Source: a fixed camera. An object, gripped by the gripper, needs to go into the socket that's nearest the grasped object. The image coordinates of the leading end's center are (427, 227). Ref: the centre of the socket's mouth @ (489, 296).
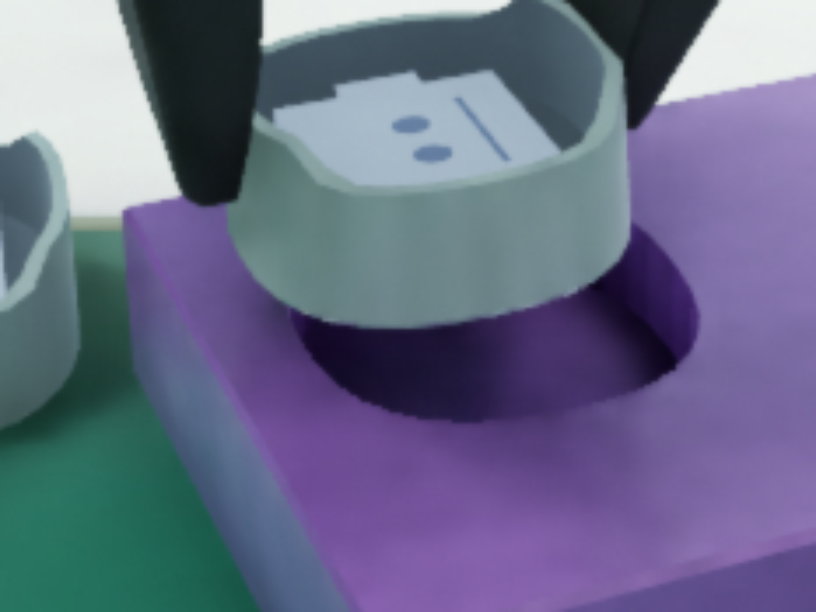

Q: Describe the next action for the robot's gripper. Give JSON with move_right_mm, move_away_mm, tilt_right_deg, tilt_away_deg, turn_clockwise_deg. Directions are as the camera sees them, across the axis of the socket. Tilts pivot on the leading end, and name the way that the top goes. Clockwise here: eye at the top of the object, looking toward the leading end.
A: {"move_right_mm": 4.0, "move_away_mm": -1.2, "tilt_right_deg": 2, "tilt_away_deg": -3, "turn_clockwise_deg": 0}
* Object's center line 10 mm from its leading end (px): (418, 89)
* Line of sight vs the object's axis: 64°
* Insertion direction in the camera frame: [-0.03, 0.91, 0.41]
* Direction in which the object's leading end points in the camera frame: [0.01, 0.93, 0.36]
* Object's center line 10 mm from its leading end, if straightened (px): (424, 93)
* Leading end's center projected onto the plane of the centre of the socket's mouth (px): (429, 289)
